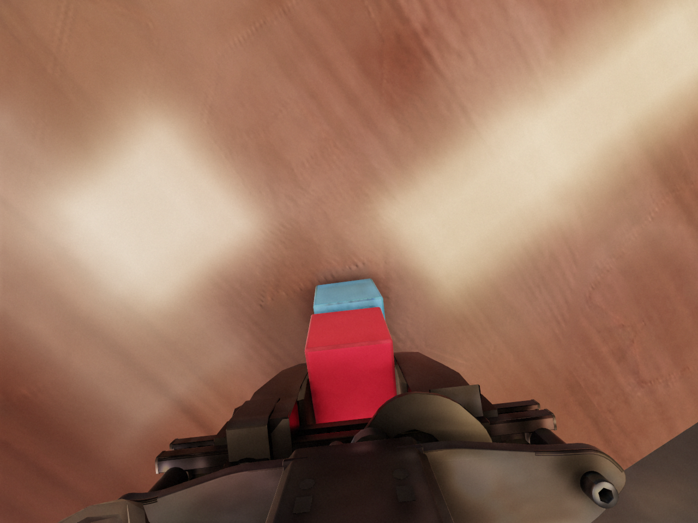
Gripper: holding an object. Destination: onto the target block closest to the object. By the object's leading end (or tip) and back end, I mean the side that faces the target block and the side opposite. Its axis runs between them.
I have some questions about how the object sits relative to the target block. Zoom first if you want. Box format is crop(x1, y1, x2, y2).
crop(260, 220, 560, 520)
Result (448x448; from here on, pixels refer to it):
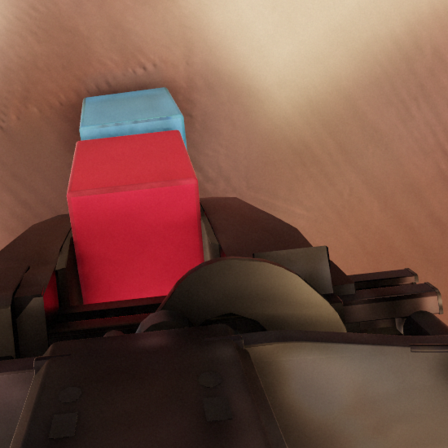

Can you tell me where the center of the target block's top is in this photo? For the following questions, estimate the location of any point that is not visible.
(144, 218)

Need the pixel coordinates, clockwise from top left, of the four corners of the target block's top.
(77, 127), (184, 112), (204, 299), (108, 315)

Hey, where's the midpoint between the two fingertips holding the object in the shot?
(141, 247)

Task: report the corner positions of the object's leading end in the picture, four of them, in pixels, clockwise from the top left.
(75, 140), (180, 128), (197, 316), (102, 327)

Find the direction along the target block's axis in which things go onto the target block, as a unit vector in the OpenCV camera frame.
[-0.07, -0.23, 0.97]

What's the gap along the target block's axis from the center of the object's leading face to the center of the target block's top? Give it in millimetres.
1 mm

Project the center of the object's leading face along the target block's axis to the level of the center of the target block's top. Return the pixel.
(139, 230)

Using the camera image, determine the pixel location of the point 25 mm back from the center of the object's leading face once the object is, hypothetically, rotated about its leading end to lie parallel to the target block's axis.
(148, 293)

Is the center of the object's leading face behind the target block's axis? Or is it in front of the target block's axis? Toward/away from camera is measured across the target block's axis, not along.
Behind

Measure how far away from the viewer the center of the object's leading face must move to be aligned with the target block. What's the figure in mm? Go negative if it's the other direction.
-3

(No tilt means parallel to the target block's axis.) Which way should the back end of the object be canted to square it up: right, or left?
It should be canted right.

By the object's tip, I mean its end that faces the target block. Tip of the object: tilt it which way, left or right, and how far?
2° to the left

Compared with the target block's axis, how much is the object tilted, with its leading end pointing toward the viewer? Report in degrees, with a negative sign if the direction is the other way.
0
